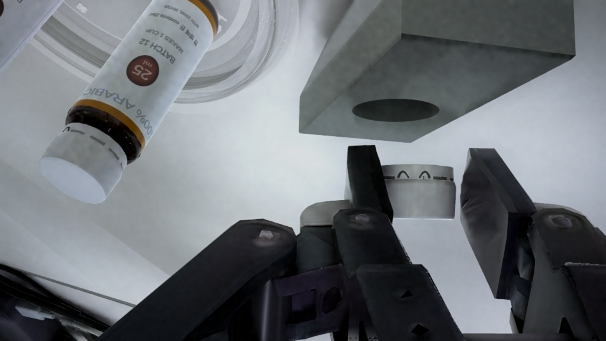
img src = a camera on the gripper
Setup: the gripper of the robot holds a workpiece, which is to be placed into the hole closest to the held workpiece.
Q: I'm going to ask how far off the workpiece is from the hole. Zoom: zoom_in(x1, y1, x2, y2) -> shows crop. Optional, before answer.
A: zoom_in(270, 10, 500, 240)
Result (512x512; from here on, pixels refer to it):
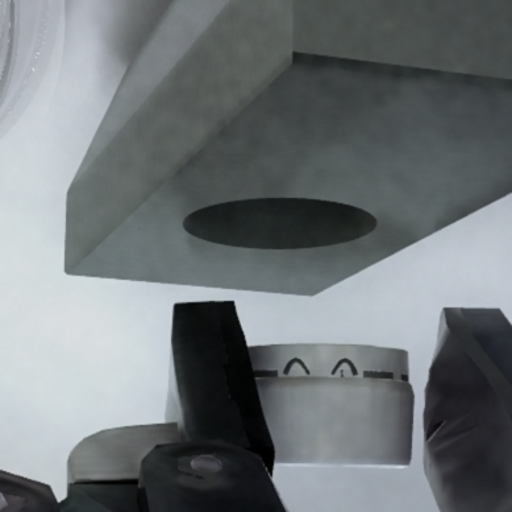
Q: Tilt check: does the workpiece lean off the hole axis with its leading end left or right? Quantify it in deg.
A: 0°
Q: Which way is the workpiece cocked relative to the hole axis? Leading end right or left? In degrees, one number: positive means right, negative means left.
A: 0
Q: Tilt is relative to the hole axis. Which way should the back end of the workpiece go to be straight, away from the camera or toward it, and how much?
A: Toward the camera, 6 degrees.
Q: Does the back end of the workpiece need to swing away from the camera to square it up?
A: No
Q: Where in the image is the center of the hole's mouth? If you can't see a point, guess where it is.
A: (278, 225)
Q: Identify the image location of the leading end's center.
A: (318, 350)
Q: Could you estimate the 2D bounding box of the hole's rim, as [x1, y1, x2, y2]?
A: [182, 197, 376, 249]
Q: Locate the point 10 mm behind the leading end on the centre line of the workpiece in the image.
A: (318, 435)
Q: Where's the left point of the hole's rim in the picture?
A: (182, 225)
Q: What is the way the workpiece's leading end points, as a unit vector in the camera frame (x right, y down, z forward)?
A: [0.02, -1.00, 0.07]
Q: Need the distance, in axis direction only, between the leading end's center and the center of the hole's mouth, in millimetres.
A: 15
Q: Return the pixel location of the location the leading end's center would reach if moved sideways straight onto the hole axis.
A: (277, 351)
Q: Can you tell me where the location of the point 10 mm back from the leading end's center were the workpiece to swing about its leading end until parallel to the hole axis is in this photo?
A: (318, 435)
